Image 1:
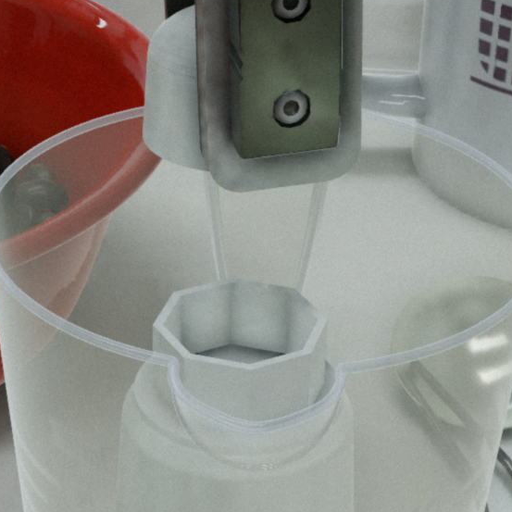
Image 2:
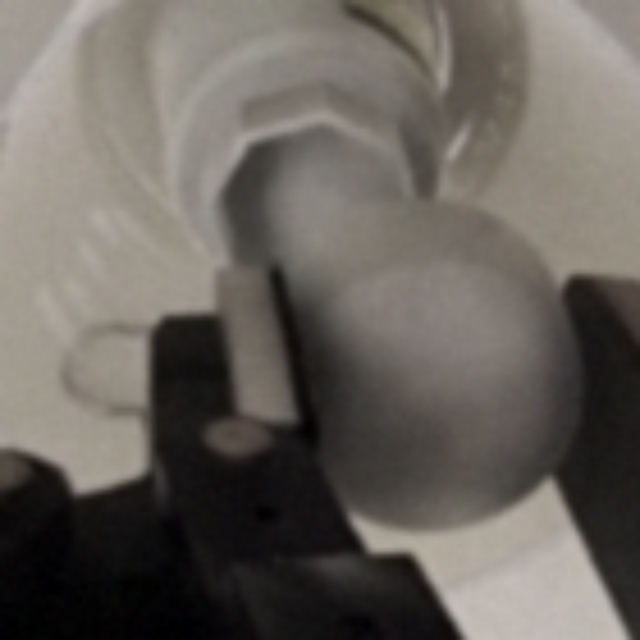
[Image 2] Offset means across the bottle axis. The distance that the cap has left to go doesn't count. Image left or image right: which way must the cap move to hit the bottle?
Image left

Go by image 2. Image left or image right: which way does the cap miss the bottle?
Image right

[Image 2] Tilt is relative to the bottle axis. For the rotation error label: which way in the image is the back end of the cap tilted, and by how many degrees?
Right, 4°

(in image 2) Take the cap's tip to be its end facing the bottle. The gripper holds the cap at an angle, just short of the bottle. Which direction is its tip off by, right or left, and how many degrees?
Left, 4 degrees

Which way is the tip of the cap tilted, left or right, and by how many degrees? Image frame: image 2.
Left, 4 degrees

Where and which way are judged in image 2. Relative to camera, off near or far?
Far

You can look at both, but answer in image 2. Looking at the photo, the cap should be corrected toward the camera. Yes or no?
Yes

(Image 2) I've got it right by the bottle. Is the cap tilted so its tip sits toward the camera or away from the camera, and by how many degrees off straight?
Tip away from the camera, 3°
